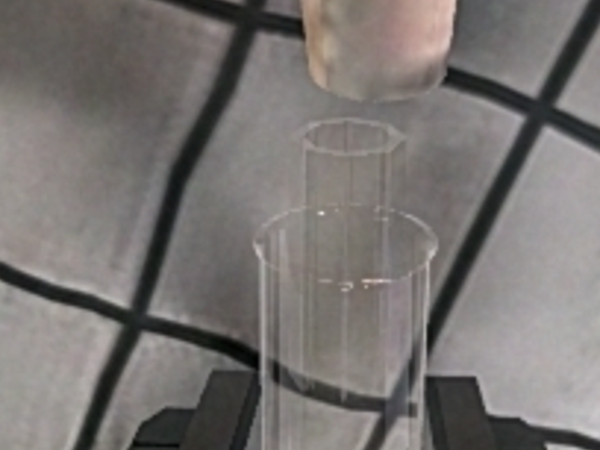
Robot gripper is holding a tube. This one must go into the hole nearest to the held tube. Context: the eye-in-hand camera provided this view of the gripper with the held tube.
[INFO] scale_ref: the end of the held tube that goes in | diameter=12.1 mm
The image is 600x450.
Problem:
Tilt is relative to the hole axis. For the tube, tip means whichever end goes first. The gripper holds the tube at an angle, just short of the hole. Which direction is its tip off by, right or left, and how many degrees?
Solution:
Right, 1.5 degrees

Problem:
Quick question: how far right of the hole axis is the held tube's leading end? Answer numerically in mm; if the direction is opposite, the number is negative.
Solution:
-3.3

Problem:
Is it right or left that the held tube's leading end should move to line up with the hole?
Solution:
right

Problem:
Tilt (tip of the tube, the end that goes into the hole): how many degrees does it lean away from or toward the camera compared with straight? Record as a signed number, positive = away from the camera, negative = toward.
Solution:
10.1°

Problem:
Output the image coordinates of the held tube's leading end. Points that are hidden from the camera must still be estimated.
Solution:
x=348, y=136

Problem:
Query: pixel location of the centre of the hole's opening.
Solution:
x=378, y=71

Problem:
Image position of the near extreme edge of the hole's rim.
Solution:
x=379, y=100

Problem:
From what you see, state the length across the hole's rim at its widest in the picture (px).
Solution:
123 px

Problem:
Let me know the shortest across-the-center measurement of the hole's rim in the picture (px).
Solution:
54 px

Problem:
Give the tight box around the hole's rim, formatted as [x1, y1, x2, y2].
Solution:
[316, 45, 439, 99]

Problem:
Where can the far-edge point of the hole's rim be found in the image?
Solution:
x=377, y=44

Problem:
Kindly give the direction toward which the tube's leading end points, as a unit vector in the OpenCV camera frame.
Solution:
[0.03, -0.96, -0.27]

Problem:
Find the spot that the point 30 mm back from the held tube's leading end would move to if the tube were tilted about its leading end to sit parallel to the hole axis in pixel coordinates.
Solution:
x=350, y=351

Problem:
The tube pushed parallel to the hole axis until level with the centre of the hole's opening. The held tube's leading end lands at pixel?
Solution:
x=347, y=70

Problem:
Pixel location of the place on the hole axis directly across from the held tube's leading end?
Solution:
x=378, y=136
